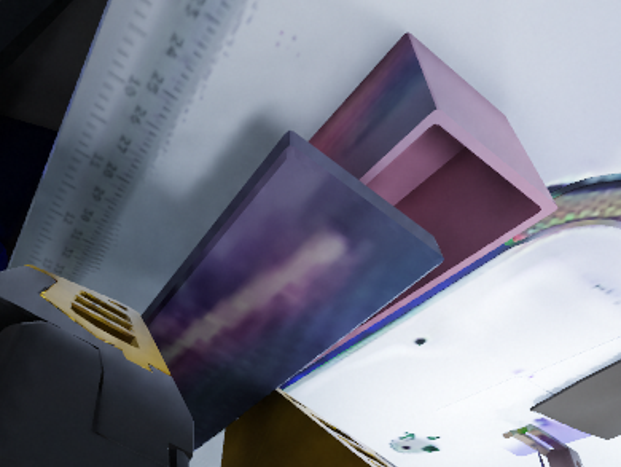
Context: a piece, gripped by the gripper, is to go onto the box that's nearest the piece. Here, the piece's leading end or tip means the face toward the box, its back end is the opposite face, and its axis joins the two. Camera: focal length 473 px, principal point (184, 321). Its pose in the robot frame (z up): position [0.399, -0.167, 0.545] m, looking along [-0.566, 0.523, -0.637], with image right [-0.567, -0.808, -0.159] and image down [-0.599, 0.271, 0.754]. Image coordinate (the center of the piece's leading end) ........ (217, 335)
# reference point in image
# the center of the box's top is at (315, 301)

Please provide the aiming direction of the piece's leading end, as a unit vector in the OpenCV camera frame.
[0.15, -0.66, 0.74]
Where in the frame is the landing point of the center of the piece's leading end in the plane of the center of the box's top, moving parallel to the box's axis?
(221, 307)
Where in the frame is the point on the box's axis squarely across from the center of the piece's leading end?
(316, 331)
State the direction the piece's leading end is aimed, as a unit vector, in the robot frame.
[-0.11, 0.08, -0.99]
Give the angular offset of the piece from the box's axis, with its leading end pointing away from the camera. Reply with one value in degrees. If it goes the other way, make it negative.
8.0
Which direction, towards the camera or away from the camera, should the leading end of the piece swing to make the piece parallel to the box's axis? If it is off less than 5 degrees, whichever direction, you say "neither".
towards
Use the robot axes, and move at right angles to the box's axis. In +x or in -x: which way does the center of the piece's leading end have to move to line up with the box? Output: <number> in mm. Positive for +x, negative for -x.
-8.1
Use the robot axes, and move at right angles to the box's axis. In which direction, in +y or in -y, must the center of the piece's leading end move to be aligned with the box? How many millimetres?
-y, 22.3 mm
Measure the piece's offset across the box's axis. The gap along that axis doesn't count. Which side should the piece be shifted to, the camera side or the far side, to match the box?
The camera side, 4.2 mm.
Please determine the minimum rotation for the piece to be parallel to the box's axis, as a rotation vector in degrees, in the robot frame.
[-5, -6, 0]
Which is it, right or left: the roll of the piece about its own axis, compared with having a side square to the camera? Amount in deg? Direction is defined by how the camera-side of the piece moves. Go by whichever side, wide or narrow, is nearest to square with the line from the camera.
right, 28.3 degrees
